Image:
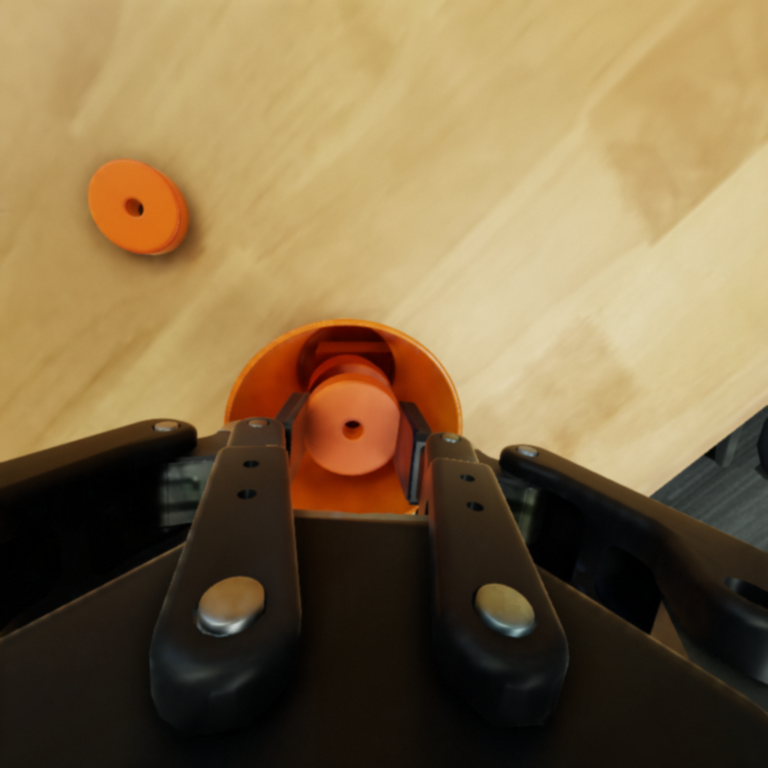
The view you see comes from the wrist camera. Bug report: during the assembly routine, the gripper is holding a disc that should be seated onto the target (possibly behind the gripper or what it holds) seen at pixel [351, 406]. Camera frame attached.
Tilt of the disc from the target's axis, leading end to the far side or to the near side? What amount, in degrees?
1.2° to the far side
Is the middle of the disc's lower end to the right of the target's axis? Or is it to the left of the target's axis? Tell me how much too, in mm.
0.3 mm right
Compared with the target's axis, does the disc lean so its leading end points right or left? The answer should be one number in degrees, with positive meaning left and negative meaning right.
-1.2
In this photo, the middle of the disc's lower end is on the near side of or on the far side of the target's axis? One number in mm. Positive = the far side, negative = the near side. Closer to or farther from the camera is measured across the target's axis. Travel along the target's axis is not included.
0.2
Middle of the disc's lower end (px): (352, 419)
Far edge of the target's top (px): (353, 446)
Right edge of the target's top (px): (395, 403)
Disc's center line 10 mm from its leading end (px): (352, 430)
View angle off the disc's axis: 23.3°
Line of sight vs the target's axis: 22.3°
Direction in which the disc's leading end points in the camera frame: [-0.09, -0.30, 0.95]
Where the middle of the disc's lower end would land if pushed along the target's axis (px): (351, 406)
